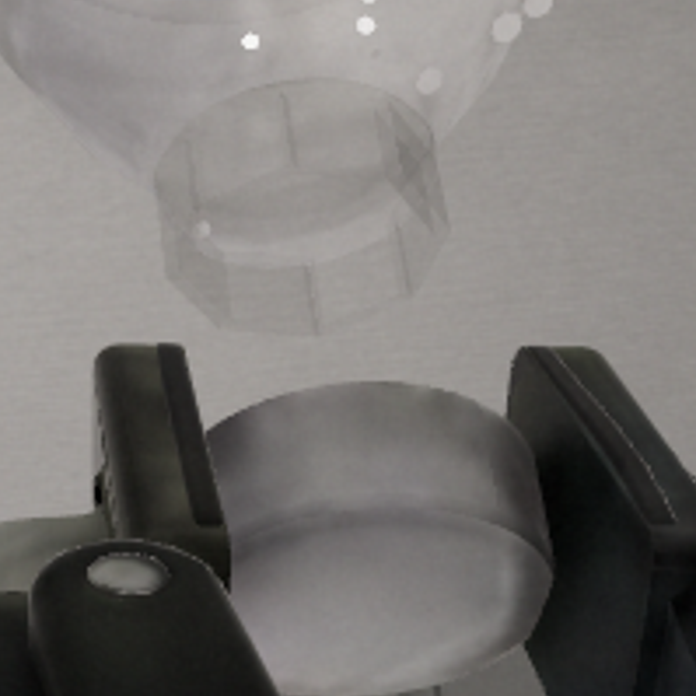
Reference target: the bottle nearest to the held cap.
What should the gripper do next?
Shift the held cap 3 mm nearer to the camera. Then guide it straight on.
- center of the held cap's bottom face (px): (346, 484)
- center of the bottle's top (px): (306, 254)
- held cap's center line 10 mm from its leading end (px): (360, 591)
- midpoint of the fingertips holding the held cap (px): (337, 453)
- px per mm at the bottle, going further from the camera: 7.3
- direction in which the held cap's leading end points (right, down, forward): [0.01, -0.80, 0.60]
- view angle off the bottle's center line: 51°
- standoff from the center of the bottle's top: 22 mm
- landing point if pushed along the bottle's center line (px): (312, 272)
